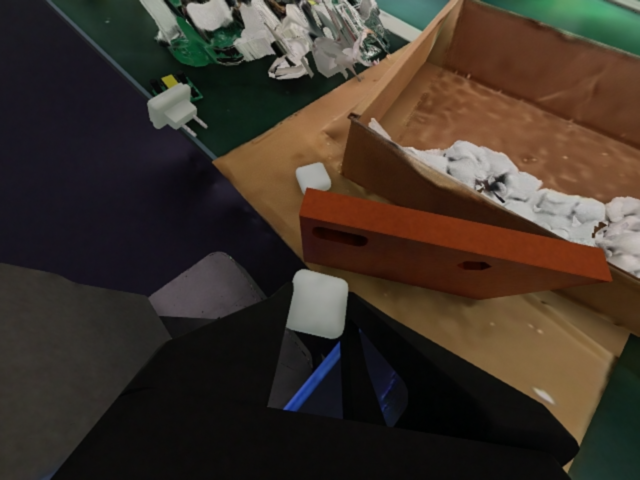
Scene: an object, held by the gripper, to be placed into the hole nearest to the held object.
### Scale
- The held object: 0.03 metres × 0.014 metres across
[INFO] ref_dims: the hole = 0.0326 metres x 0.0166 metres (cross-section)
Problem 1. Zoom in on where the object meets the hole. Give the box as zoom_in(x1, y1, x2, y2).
zoom_in(250, 190, 430, 370)
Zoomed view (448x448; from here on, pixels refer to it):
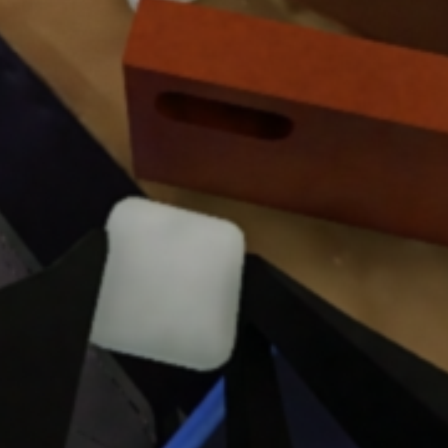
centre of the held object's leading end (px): (179, 214)
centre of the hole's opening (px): (222, 117)
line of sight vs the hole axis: 66.4°
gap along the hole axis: 23.6 mm
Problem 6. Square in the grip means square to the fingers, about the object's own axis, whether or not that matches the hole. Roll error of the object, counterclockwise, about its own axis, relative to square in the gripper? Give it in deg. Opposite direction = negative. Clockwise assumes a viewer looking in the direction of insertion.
1.1
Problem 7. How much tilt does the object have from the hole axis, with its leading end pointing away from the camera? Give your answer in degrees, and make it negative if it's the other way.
10.6
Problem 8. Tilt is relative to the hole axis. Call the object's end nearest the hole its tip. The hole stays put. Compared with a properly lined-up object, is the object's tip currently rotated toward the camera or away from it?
The tip is rotated 10.6° away from the camera.
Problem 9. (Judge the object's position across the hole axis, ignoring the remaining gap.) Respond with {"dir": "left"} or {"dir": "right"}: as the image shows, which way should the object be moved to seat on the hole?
{"dir": "right"}
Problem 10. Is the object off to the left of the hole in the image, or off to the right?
It's off to the left.
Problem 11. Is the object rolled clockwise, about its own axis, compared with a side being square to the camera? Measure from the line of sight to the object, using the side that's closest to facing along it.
yes
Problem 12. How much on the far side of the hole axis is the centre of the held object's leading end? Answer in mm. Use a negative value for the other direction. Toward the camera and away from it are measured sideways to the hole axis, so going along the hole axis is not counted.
3.5
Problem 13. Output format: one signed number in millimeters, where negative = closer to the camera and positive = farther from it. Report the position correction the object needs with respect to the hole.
-3.5
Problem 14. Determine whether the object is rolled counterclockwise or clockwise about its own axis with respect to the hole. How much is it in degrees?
clockwise, 8.5°
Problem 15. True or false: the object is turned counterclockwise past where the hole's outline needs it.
False
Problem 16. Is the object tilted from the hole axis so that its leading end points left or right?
left
